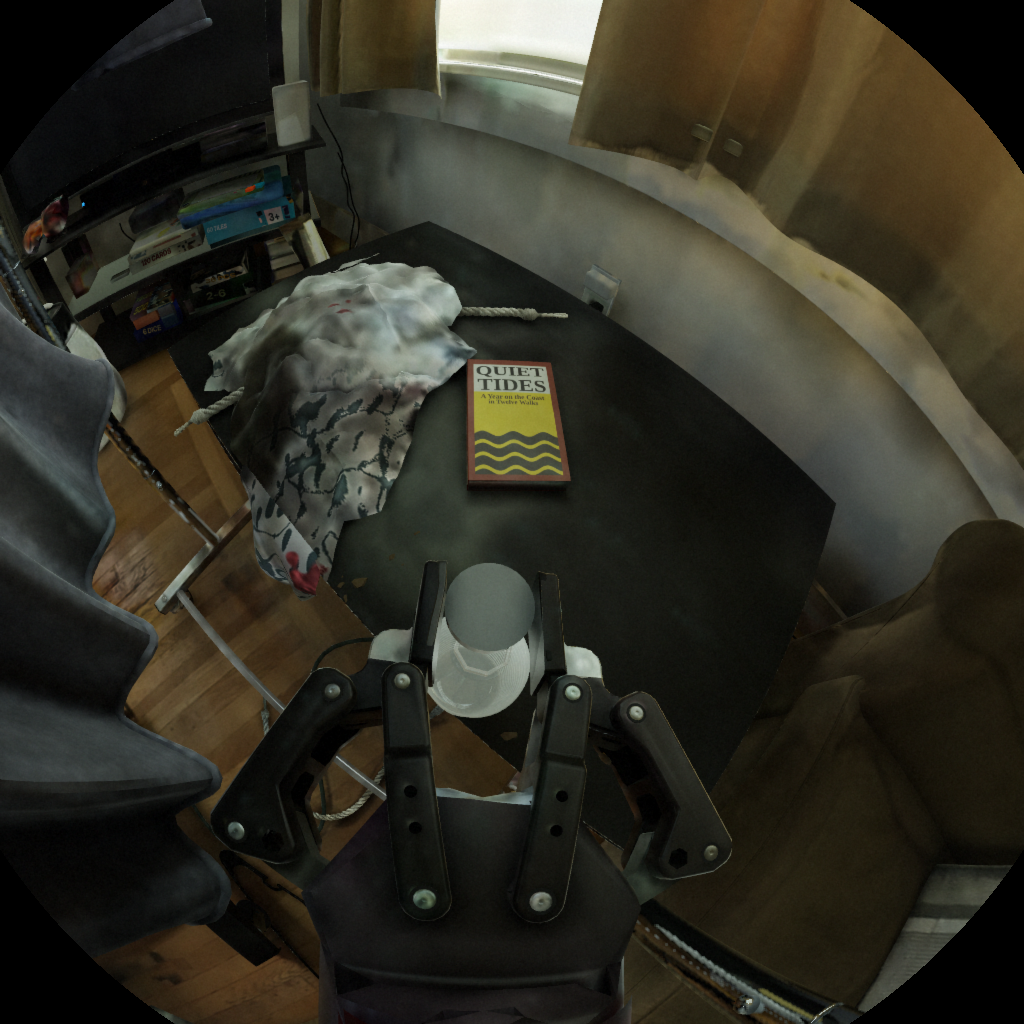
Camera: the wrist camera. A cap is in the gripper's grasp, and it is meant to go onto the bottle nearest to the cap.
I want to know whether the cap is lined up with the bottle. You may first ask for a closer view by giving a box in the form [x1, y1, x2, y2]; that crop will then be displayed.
[440, 550, 590, 700]
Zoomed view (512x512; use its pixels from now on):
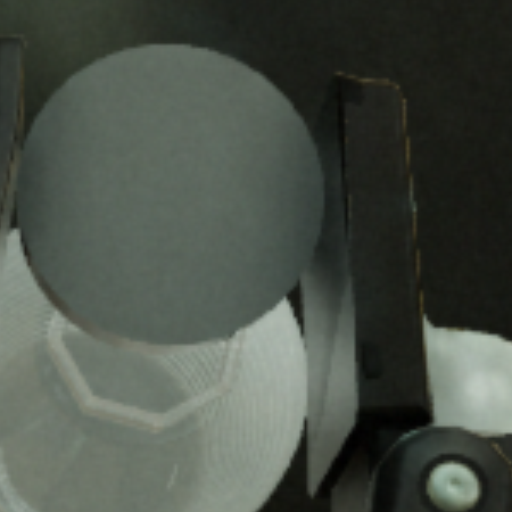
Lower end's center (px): [161, 213]
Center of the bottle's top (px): [149, 327]
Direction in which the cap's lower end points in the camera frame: [-0.14, 0.40, 0.91]

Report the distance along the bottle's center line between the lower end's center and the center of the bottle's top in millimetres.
Unclear from nearly end-on: probably 18 to 37 mm. A side view would help.
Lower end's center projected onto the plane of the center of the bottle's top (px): [138, 270]
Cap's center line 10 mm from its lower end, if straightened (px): [170, 188]

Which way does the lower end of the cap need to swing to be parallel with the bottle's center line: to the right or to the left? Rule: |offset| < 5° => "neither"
neither

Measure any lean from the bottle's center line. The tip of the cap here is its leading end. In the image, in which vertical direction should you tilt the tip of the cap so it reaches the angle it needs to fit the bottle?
Down

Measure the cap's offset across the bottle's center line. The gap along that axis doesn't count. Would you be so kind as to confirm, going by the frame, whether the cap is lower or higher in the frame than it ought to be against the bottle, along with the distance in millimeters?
Higher, 7 mm

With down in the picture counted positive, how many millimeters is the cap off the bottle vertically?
-7 mm
